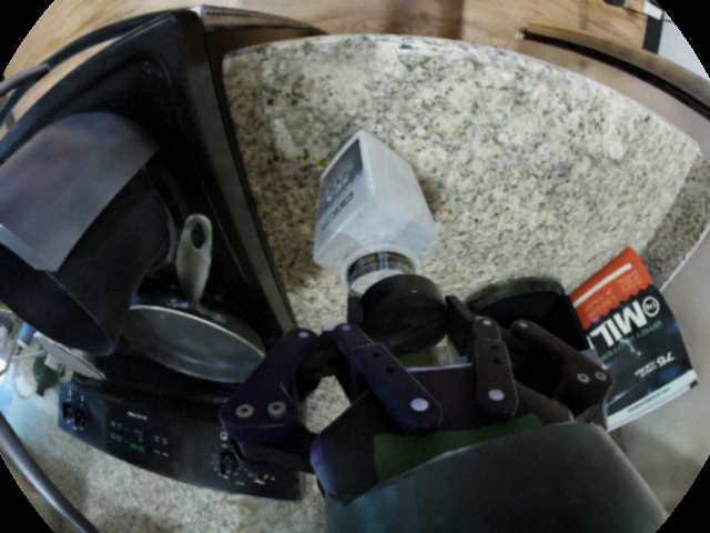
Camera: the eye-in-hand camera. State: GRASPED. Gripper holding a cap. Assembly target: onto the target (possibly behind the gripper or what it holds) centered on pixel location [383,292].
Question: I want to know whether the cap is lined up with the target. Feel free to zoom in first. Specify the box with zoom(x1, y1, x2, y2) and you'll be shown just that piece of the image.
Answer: zoom(280, 200, 490, 410)
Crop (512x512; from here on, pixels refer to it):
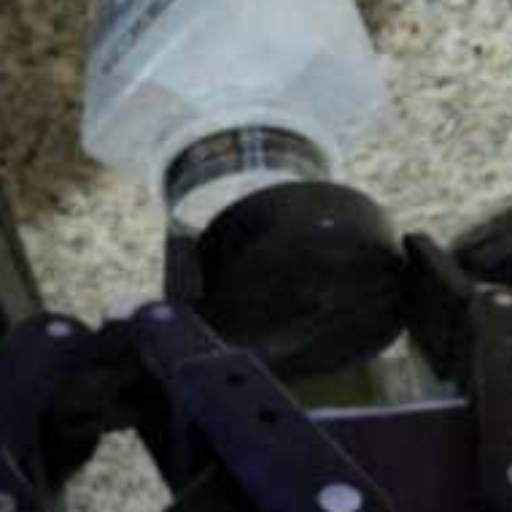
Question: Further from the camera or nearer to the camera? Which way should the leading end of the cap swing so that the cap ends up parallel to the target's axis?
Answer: nearer
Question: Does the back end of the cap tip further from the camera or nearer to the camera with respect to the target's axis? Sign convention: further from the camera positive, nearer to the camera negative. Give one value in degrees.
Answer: -13.2
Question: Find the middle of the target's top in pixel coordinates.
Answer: (252, 226)
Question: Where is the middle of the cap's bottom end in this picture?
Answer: (296, 263)
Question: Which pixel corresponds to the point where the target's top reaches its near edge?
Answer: (241, 167)
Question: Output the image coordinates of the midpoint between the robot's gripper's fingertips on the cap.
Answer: (297, 265)
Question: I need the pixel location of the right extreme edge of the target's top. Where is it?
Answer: (342, 212)
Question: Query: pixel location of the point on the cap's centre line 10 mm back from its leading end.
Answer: (301, 291)
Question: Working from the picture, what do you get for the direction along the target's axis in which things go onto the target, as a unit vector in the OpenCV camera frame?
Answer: [-0.04, -0.75, 0.66]
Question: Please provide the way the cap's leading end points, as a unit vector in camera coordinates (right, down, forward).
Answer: [-0.01, -0.58, 0.82]
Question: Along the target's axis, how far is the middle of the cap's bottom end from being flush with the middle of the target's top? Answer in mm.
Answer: 12.3 mm
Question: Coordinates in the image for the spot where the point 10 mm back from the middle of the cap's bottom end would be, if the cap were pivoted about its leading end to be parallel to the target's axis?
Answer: (301, 296)
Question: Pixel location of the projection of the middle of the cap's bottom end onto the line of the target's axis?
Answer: (257, 265)
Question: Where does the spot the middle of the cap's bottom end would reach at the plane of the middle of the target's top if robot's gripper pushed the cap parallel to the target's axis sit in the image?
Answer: (289, 225)
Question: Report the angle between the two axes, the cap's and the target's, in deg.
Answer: 13.2
